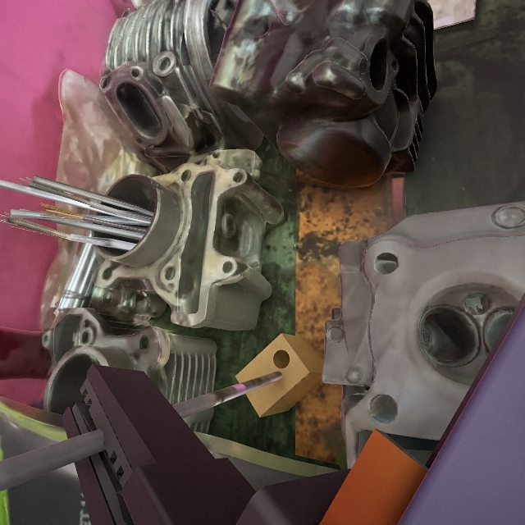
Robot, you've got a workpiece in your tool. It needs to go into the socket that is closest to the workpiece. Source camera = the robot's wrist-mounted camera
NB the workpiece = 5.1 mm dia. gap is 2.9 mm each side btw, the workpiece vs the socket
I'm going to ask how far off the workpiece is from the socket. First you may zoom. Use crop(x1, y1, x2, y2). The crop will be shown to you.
crop(220, 330, 320, 430)
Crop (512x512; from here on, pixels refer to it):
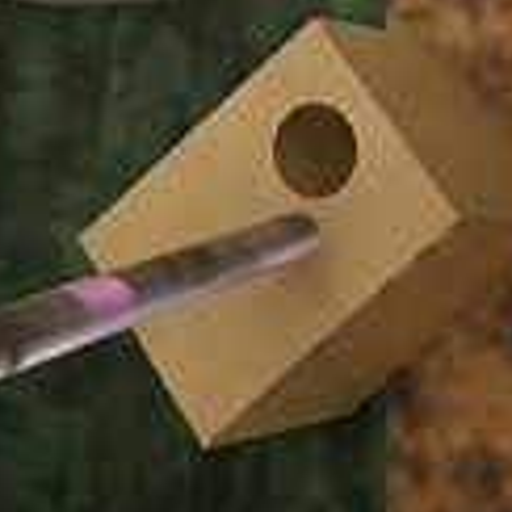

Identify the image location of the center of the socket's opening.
(314, 150)

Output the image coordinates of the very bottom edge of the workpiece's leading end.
(302, 256)

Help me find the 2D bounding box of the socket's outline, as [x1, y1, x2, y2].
[273, 102, 357, 199]

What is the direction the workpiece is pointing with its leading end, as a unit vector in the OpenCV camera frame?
[0.34, 0.19, 0.92]

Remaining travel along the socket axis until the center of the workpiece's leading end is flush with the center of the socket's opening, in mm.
2.2 mm

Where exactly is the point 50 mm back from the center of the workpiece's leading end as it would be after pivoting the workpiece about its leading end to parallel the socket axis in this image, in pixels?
(68, 241)

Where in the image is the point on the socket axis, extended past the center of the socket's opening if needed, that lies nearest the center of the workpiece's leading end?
(307, 150)

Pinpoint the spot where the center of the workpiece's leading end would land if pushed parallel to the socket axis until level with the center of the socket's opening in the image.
(310, 232)

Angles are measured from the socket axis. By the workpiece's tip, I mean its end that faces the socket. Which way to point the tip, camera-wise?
Toward the camera.

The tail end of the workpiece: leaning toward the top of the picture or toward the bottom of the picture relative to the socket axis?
Down

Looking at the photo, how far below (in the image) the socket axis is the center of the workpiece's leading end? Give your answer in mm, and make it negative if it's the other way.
9.3

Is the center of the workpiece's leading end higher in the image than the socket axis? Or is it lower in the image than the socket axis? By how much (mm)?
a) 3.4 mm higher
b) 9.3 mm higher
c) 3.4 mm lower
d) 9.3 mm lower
d
